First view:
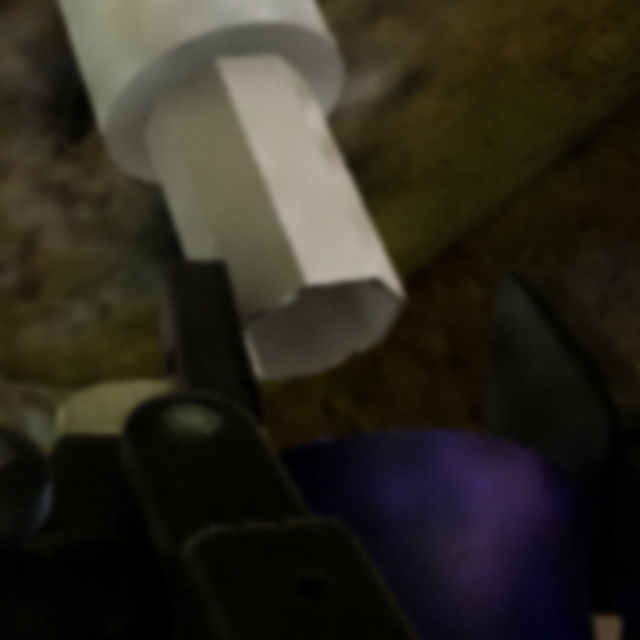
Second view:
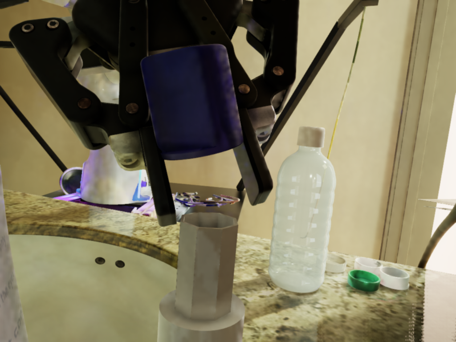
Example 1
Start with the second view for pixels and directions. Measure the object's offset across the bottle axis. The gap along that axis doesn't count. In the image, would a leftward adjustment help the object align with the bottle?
No
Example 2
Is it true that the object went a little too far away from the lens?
Yes
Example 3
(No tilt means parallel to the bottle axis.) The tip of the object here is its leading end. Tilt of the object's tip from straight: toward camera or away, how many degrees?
Away, 5.6°
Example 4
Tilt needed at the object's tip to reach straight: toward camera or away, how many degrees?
Toward, 5.6°
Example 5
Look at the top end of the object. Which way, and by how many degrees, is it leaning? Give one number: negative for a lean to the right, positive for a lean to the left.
+14.9°
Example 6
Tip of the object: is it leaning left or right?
Right.
